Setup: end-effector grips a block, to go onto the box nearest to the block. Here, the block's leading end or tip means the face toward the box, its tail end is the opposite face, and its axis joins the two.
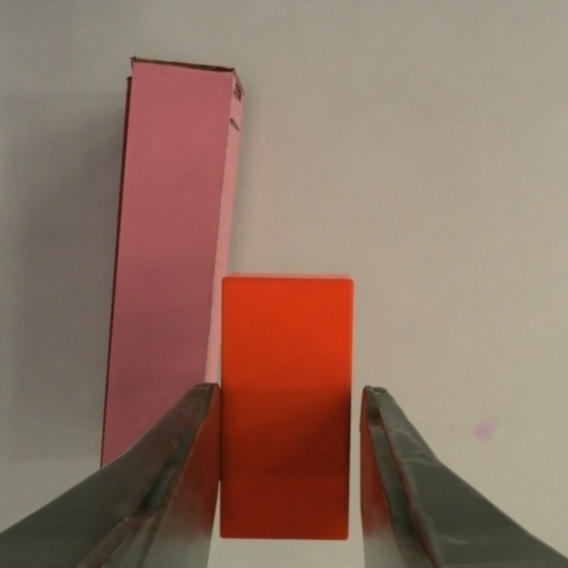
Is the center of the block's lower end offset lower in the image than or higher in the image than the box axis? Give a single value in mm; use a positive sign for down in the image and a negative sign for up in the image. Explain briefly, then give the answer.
Leading end at [288, 394], box at [159, 316]
Gap along the axis ≈ 33.6 mm
Pushed straight on, it lands at [295, 354]
Its miss has a component of 38.2 px down in the image
Scale that way ≈ 3.92 px/mm
Offset = 38.2 / 3.92 = 9.7 mm
Final answer: 9.7
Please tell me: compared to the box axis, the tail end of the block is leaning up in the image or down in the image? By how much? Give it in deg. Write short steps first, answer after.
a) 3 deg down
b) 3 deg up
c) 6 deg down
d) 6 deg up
Leading end at [288, 394]
10 mm back along its center line: [286, 406]
If it were straight, that would be at [285, 409]
The difference has a component of 3.0 px up in the image
At about 5.03 px/mm, that's 3.0 / 5.03 = 0.6 mm
Its tail end leans asin(0.6 / 10) = 3° that way, so its leading end points down in the image
Final answer: b
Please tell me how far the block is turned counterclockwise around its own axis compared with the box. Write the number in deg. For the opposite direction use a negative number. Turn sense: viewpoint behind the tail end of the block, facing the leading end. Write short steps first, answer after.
Across its leading end, its midline runs from [228, 393] to [348, 395]
Matched to the box, that would run from [228, 387] to [348, 401]
So it's rolled about 5° counterclockwise
Final answer: 5
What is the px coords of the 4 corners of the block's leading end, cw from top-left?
[229, 272], [350, 274], [345, 514], [227, 512]
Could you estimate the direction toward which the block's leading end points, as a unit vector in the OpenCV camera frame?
[0.00, -0.07, 1.00]
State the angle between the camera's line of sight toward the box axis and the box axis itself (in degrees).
17 deg
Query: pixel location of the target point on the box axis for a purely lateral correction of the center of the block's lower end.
[123, 347]
